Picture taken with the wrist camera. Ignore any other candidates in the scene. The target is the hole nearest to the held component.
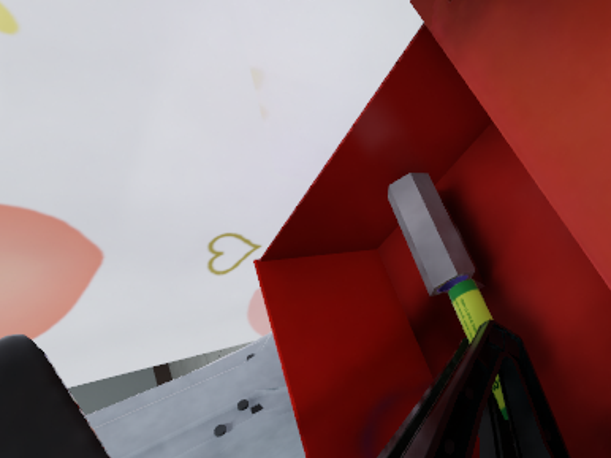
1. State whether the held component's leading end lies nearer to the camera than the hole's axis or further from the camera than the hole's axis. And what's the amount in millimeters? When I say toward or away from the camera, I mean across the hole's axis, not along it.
Hard to tell from this view: probably between 10.0 mm nearer and 1.0 mm further. I'd look again from closer, or from another side.
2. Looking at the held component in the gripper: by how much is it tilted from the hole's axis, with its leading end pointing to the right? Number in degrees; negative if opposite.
0.2
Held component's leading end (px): (459, 283)
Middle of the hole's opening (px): (452, 283)
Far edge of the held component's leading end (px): (461, 288)
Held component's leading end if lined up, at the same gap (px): (454, 287)
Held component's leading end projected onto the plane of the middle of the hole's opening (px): (457, 279)
